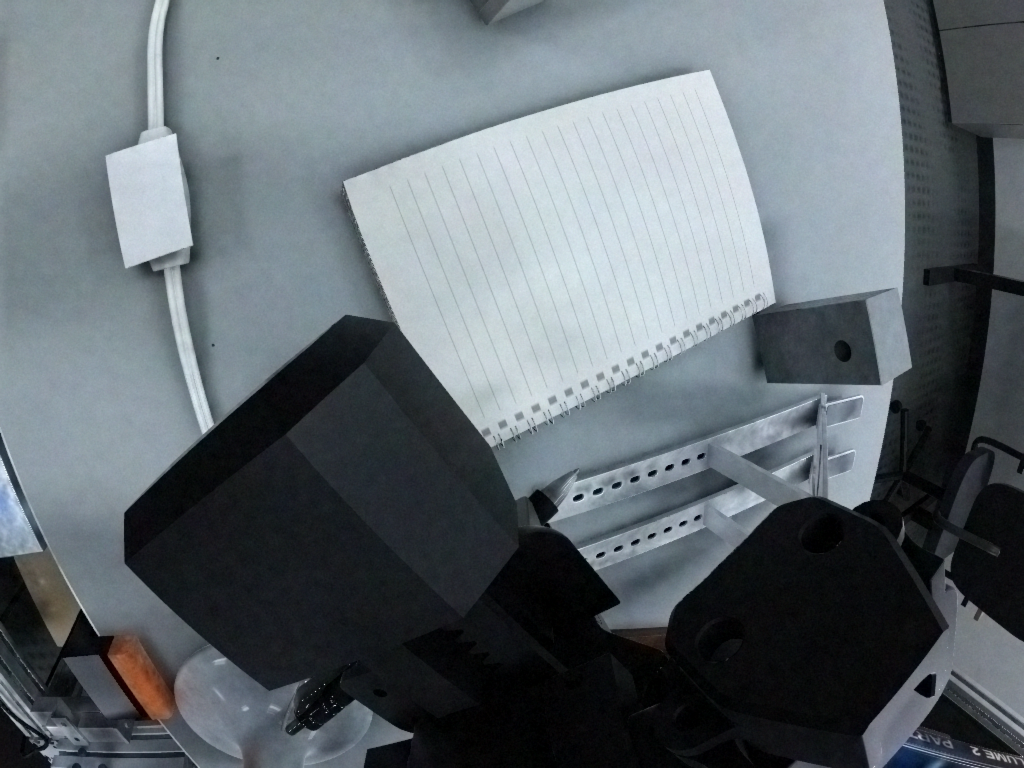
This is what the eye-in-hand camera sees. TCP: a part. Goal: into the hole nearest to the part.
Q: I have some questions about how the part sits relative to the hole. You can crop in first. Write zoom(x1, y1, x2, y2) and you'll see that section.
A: zoom(390, 130, 940, 680)
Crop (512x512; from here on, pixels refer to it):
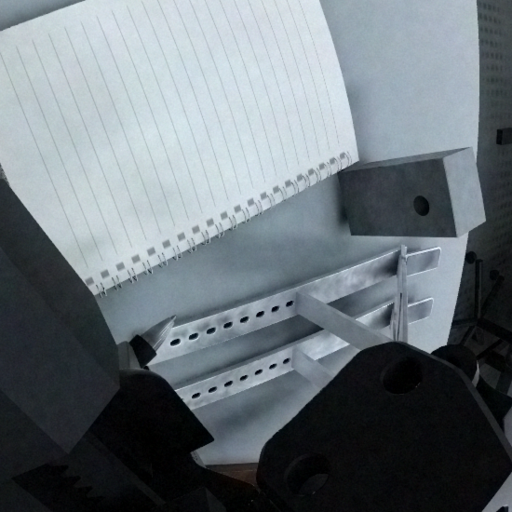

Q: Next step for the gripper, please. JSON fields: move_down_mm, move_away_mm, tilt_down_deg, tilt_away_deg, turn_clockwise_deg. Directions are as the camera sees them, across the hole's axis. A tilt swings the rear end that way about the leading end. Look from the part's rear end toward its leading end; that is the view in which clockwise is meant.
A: {"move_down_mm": -2.5, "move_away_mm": -0.1, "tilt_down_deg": -24, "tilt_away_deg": -1, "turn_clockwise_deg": 0}
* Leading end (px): (176, 315)
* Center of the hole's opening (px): (421, 205)
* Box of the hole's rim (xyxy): [413, 195, 429, 216]
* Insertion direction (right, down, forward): [0.93, -0.29, 0.24]
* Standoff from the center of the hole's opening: 154 mm
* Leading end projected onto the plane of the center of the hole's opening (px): (423, 210)
